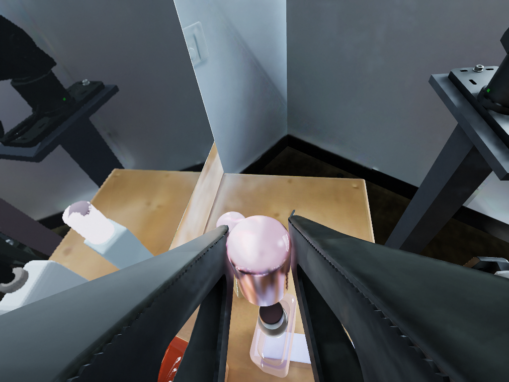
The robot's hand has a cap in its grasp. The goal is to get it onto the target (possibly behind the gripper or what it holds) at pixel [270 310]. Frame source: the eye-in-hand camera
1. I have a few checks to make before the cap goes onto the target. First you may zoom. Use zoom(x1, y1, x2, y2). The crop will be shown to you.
zoom(190, 220, 320, 350)
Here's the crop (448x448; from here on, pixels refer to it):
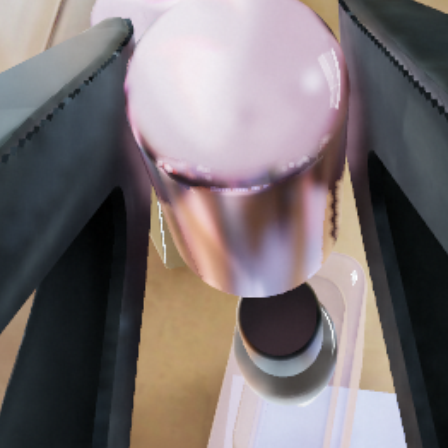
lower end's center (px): (254, 206)
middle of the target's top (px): (278, 312)
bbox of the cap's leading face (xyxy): [169, 125, 341, 298]
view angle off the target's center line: 15 degrees
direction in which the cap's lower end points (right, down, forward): [0.08, 0.64, 0.76]
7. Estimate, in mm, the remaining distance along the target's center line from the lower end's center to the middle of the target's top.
Hard to tell from nearly end-on: roughly 25 to 39 mm. A side view would settle it.
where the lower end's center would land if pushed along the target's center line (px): (272, 289)
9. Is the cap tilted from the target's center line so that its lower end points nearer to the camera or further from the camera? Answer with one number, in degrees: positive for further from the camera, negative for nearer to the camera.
1
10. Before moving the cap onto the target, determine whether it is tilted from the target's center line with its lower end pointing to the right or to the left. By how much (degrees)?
left, 1 degree
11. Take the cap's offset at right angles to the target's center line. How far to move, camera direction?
3.0 mm toward the camera.
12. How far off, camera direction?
3.0 mm too far from the camera.
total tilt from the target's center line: 1 degree
